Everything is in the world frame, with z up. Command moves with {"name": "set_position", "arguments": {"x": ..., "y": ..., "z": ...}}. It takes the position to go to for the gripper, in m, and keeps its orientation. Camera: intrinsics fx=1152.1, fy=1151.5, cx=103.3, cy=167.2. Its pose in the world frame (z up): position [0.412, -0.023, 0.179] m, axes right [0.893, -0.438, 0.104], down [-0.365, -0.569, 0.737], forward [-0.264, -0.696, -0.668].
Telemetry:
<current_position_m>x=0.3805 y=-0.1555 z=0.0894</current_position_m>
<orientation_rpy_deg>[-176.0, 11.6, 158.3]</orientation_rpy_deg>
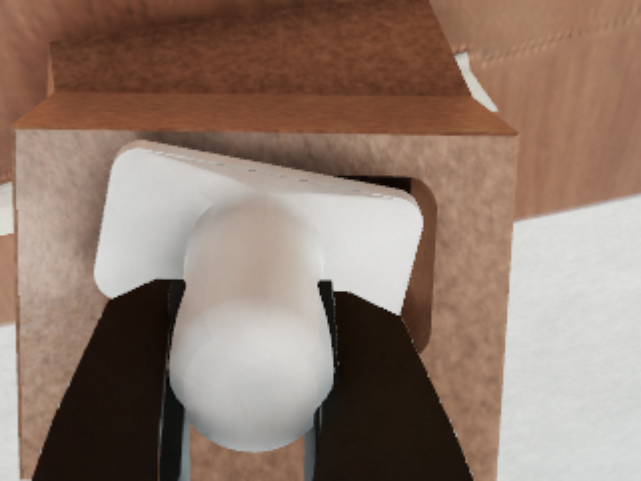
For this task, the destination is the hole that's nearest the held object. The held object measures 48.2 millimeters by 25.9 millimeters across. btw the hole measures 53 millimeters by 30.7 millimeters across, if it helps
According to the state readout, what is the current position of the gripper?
x=0.3805 y=-0.1555 z=0.0894

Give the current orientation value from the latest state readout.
[-176.0, 11.6, 158.3]
